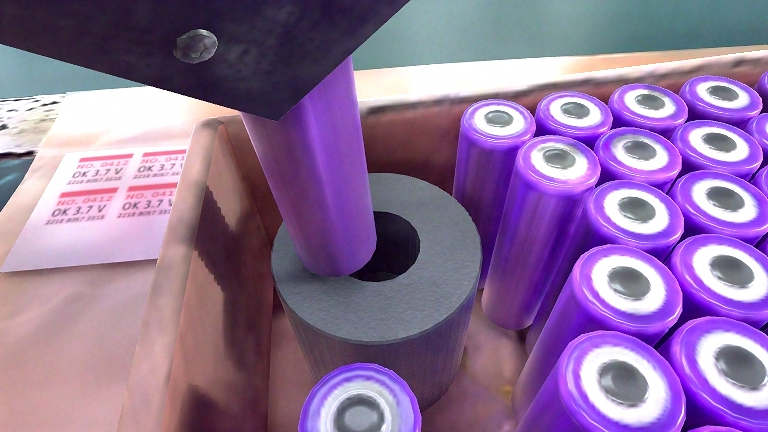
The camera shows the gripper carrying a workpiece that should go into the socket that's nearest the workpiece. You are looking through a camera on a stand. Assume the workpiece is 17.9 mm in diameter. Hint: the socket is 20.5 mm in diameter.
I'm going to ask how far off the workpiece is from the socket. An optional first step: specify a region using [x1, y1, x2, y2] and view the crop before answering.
[170, 50, 520, 400]
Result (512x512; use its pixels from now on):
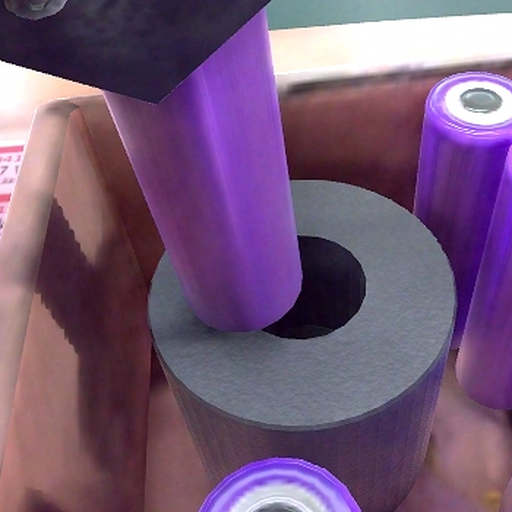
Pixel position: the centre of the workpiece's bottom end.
(244, 284)
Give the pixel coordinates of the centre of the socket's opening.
(301, 284)
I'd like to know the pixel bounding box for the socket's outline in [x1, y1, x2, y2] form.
[236, 236, 366, 339]
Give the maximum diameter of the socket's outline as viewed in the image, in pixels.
129
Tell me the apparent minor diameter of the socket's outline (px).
102
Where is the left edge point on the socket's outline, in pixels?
(236, 293)
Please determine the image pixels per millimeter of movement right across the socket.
6.3
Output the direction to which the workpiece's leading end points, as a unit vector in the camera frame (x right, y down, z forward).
[0.07, 0.60, 0.79]
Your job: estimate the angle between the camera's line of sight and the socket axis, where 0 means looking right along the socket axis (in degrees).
38
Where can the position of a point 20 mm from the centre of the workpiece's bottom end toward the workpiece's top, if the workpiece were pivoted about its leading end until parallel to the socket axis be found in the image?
(227, 192)
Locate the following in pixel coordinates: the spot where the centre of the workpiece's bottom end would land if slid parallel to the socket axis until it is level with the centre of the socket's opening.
(246, 293)
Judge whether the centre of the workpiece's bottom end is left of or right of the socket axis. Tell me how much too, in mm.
8.8 mm left
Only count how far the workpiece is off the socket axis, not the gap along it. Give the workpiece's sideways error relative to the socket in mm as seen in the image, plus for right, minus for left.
-8.8 mm
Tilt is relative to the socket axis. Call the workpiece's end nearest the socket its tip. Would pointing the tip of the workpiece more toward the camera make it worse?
No
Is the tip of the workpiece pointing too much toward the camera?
No
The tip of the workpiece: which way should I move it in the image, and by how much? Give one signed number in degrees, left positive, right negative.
2°
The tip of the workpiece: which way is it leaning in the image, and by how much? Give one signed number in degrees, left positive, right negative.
-2°
